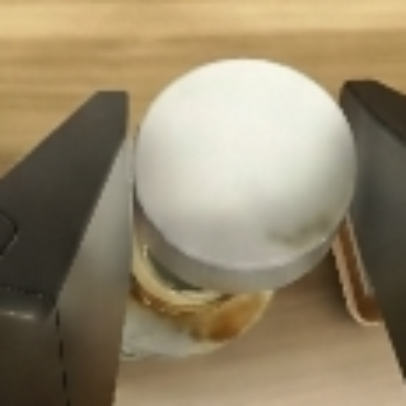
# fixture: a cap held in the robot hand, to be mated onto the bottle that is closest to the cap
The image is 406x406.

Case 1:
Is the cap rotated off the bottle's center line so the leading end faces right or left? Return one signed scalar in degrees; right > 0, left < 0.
10

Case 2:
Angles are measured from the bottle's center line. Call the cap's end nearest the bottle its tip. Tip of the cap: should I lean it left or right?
Left.

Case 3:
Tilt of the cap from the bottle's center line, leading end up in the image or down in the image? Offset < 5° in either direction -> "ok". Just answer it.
down

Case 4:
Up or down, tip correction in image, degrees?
Up 9°
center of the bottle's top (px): (200,235)
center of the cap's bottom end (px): (239,189)
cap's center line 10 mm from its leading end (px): (244,161)
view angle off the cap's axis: 20°

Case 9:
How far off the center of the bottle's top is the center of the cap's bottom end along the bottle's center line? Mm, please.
Unclear from nearly end-on: about 32 to 48 mm. A side view would settle it.
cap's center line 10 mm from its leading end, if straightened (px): (260,173)
